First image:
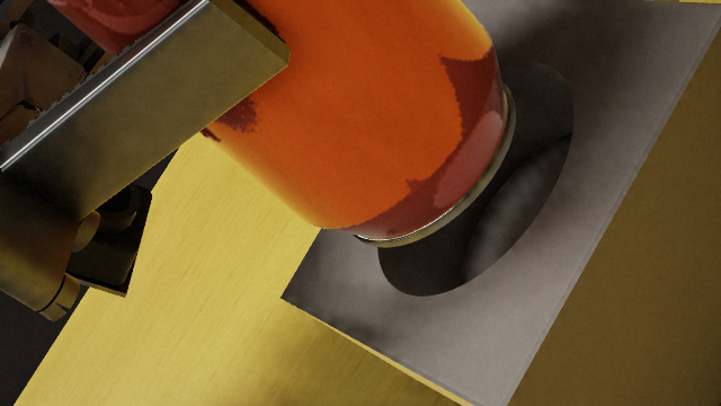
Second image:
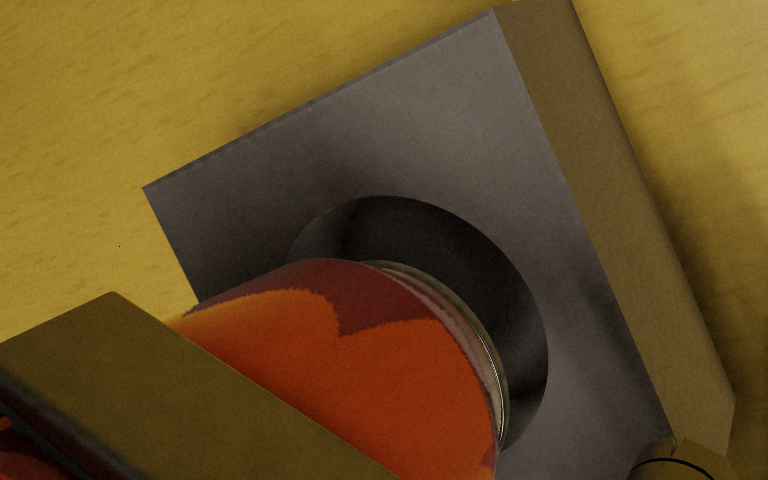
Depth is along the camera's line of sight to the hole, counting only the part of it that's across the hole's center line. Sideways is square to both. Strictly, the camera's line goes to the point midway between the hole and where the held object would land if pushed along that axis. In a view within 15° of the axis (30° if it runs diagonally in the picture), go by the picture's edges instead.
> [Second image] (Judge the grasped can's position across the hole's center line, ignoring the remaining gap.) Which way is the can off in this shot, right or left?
It's off to the right.
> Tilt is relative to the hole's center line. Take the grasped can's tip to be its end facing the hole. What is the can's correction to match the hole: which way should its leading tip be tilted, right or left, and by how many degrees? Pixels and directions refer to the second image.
Left, 8 degrees
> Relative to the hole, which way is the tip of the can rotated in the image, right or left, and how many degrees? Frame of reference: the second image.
Right, 8 degrees
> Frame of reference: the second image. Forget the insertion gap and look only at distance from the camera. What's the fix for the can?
Move it toward the camera.
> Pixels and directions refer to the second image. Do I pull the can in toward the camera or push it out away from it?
Pull it in toward the camera, 1 mm.
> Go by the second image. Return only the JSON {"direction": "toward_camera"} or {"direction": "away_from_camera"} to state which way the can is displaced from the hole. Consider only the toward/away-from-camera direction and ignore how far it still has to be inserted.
{"direction": "away_from_camera"}
